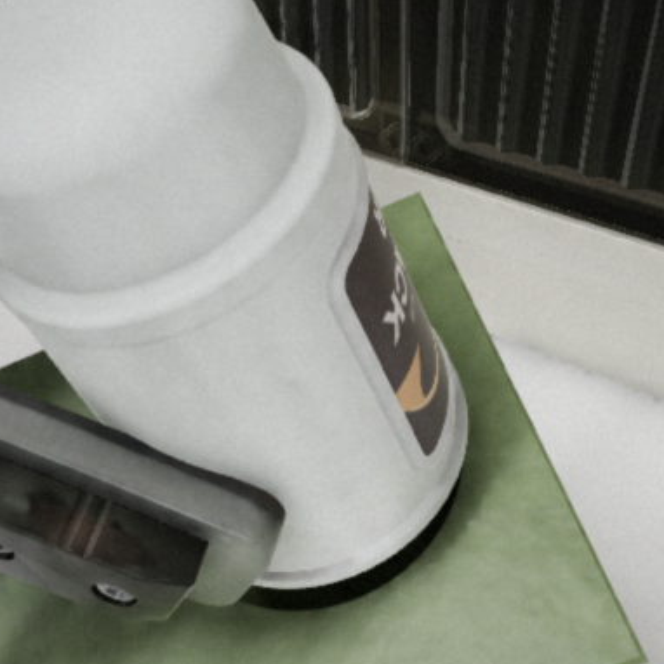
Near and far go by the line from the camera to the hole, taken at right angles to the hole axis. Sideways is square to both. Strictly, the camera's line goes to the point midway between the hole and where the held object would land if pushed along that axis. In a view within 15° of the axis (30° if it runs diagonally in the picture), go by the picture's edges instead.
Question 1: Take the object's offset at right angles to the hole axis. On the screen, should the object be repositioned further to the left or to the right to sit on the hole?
It should be repositioned further to the left.

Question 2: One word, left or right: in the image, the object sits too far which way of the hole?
right

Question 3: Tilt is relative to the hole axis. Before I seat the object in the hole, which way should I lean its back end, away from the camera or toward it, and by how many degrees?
Toward the camera, by 6 degrees.

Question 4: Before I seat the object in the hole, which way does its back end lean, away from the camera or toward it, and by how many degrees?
Away from the camera, by 6 degrees.

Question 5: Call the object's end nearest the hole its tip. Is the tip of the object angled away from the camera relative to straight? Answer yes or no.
no

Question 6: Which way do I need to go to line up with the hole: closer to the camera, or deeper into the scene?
Deeper into the scene.

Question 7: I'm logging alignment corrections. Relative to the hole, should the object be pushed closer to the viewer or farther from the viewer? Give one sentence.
It should be pushed farther from the viewer.

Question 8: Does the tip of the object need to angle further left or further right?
Further left
